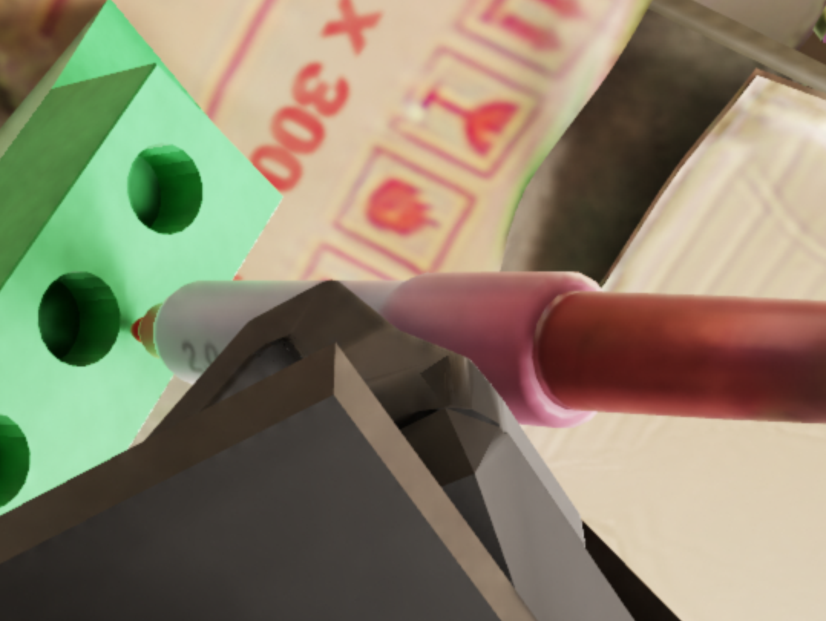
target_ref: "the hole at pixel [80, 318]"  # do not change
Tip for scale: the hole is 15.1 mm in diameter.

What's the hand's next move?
Swing the held marker's rear end 2 degrees toward the top of the picture and 3 degrees further from the camera, pivoting on its leading end. Shift the held marker 2.0 mm toward the top of the picture and 9.8 mm nearer to the camera. Then slide it straight in.

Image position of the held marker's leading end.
[135, 329]

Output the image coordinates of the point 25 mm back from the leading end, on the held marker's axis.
[220, 333]

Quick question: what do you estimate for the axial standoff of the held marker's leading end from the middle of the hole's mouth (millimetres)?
0.9

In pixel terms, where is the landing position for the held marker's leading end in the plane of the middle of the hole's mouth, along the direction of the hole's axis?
[132, 329]

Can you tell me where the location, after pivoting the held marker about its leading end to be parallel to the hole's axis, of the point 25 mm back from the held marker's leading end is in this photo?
[228, 327]
